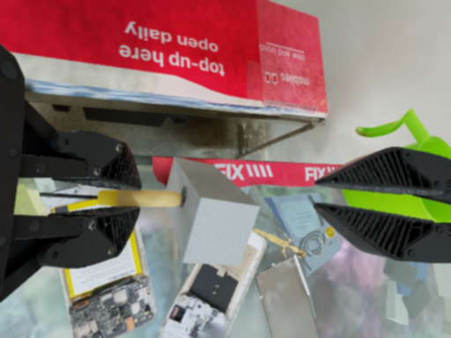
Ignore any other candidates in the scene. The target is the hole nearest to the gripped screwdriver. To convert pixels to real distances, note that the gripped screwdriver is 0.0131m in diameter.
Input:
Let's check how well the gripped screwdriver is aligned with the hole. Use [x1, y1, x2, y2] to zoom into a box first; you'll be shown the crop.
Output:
[110, 140, 210, 240]
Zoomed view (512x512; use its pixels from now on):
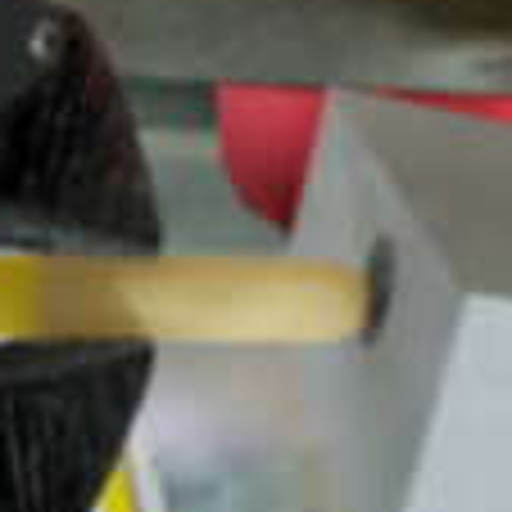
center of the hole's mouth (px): (375, 290)
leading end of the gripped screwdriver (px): (358, 301)
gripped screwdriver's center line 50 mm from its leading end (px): (28, 296)
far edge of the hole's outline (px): (363, 288)
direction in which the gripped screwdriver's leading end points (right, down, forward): [0.88, 0.07, 0.47]
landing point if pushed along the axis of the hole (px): (376, 304)
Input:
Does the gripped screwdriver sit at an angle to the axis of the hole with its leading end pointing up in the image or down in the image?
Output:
up
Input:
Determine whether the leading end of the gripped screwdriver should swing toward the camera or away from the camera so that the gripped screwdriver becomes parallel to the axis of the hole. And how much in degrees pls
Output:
toward, 3°
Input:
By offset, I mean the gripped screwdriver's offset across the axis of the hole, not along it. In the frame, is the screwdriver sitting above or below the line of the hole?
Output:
Below
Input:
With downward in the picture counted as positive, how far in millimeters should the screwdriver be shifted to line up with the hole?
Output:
-2.3 mm
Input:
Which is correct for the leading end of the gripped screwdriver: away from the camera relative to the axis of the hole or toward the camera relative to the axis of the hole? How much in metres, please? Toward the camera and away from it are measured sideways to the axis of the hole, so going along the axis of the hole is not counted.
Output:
Unclear from this view: probably between 0.0080 m toward and 0.0040 m away. I'd look again from closer, or from another side.
